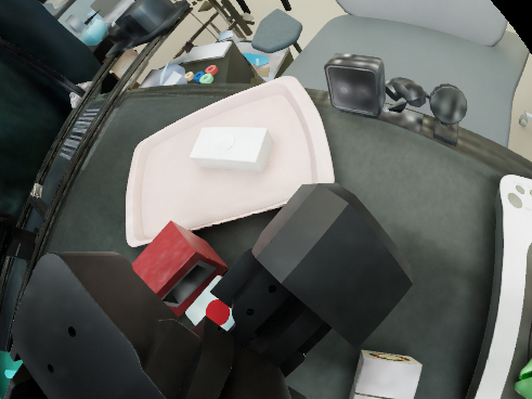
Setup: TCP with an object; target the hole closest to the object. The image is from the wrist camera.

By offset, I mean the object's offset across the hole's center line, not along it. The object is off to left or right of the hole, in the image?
Right
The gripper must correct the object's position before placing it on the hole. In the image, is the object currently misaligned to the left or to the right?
To the right
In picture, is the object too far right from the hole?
Yes
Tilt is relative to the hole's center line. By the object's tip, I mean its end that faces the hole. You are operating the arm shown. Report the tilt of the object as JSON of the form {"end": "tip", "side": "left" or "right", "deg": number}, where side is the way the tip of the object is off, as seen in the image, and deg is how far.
{"end": "tip", "side": "left", "deg": 5}
